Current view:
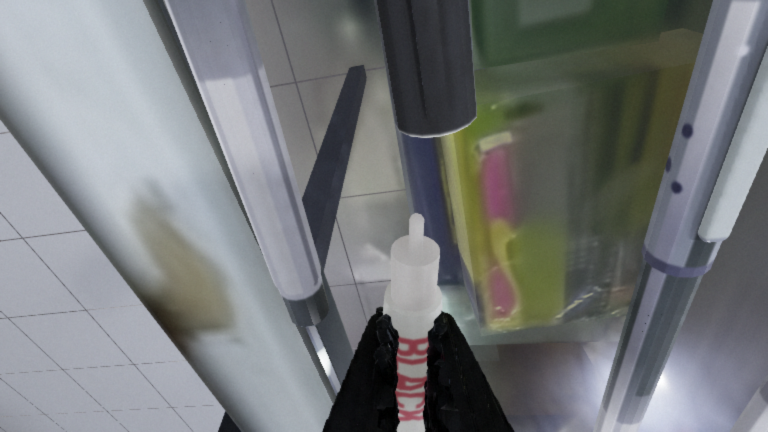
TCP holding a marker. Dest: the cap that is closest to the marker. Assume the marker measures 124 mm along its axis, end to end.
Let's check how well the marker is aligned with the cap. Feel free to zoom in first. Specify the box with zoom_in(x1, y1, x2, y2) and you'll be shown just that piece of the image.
zoom_in(270, 70, 570, 370)
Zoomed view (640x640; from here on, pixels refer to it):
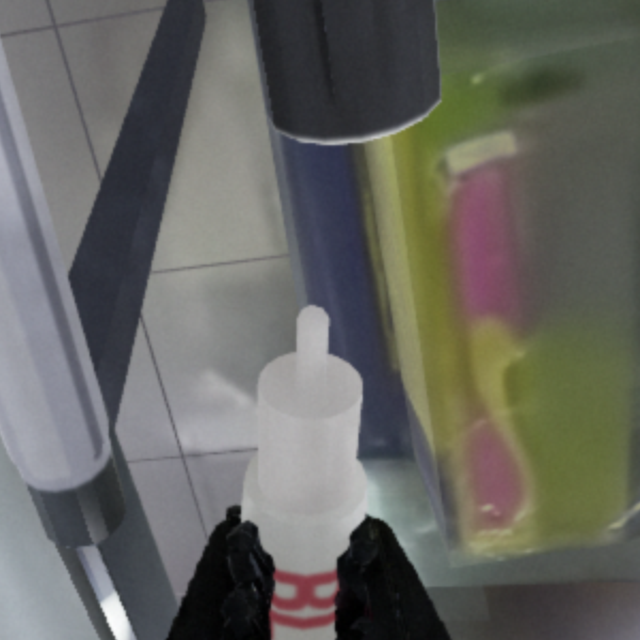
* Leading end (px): (313, 308)
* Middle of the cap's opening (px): (355, 107)
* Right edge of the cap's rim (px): (429, 94)
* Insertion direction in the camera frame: [-0.19, -0.80, -0.58]
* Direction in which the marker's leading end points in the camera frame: [-0.01, -0.81, -0.58]
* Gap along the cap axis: 0.013 m
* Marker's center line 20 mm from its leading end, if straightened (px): (349, 508)
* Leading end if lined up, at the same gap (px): (376, 278)
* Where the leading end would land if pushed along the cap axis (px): (282, 137)

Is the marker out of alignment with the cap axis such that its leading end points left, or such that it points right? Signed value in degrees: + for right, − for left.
10

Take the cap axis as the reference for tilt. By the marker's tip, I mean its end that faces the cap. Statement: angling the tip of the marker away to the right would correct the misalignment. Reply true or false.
false

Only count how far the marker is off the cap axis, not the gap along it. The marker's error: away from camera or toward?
Toward the camera.

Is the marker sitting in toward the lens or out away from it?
in

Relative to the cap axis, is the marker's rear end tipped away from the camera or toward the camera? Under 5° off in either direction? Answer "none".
none
